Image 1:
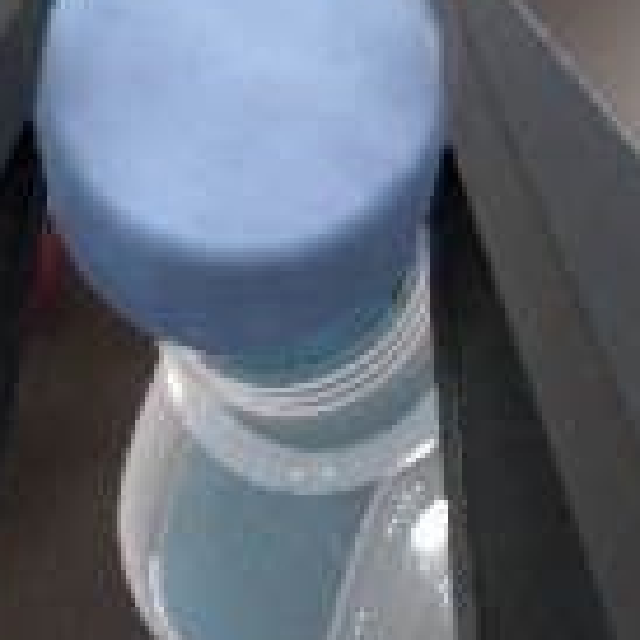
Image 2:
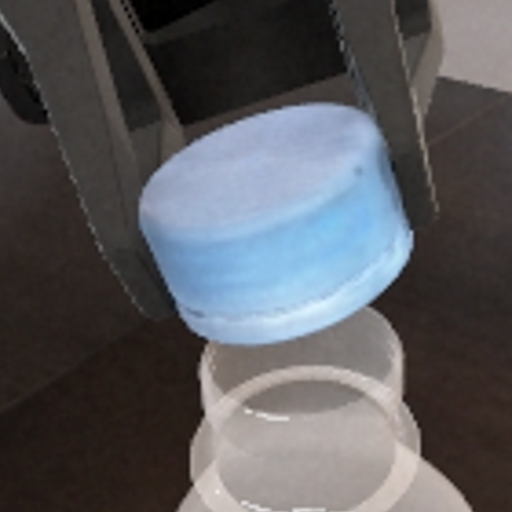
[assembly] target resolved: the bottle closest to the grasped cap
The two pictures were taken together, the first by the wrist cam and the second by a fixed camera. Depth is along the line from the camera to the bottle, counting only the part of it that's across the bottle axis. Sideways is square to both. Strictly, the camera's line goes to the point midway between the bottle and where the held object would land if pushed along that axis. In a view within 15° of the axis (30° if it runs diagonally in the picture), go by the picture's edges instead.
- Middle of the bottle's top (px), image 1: (279, 222)
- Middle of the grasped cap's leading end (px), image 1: (240, 155)
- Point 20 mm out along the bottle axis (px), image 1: (217, 105)
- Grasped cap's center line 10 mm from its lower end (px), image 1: (241, 95)
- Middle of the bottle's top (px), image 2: (302, 350)
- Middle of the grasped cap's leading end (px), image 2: (297, 264)
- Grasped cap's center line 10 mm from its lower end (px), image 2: (272, 198)
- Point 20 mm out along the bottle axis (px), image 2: (296, 220)
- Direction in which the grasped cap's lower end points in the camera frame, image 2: [0.26, 0.86, 0.43]
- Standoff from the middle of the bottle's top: 13.2 mm
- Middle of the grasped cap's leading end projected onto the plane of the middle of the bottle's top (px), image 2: (301, 348)
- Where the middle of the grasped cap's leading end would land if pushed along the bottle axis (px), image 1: (280, 229)
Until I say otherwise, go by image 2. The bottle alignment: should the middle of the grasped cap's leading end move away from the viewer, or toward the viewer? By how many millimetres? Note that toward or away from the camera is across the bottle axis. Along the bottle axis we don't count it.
0.6 mm toward
